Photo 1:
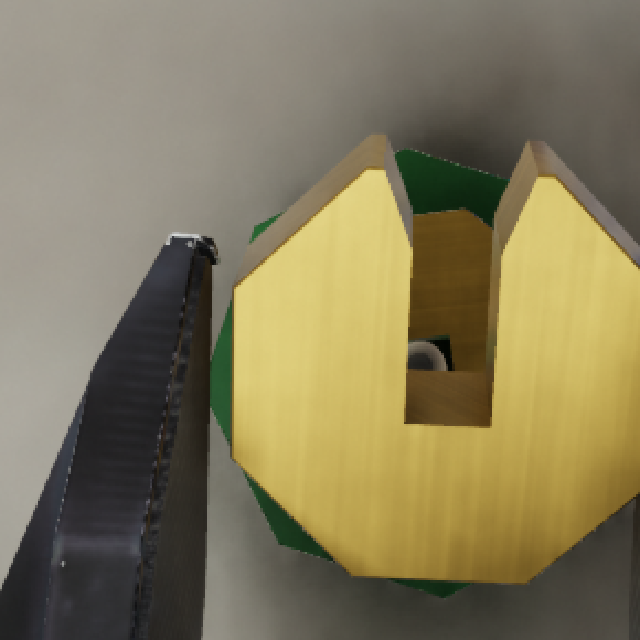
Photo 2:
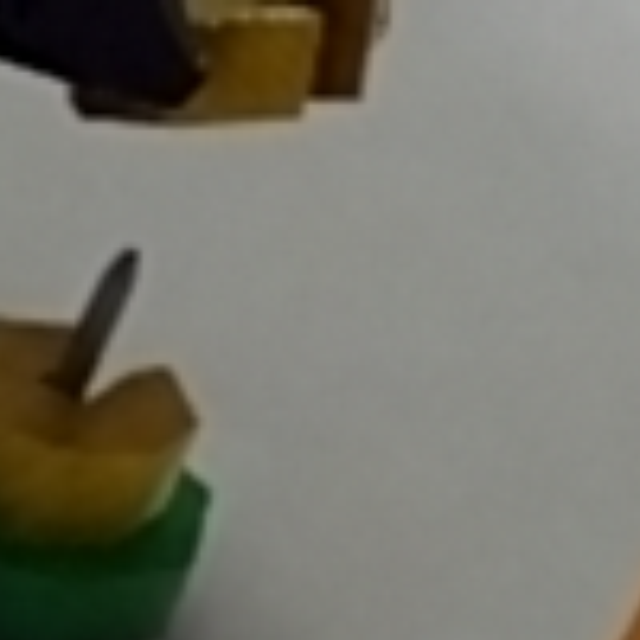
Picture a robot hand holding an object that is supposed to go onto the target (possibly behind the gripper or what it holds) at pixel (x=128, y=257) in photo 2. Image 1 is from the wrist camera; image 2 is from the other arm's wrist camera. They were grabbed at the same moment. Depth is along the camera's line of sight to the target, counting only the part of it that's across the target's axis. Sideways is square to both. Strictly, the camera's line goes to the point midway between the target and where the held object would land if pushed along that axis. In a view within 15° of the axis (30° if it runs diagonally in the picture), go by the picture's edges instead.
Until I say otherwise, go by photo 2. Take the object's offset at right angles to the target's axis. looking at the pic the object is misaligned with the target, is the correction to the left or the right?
to the left

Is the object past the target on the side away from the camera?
No

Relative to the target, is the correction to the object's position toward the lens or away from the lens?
Away from the lens

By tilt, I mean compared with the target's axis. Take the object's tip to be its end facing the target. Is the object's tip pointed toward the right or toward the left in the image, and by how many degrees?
Toward the right, 19°
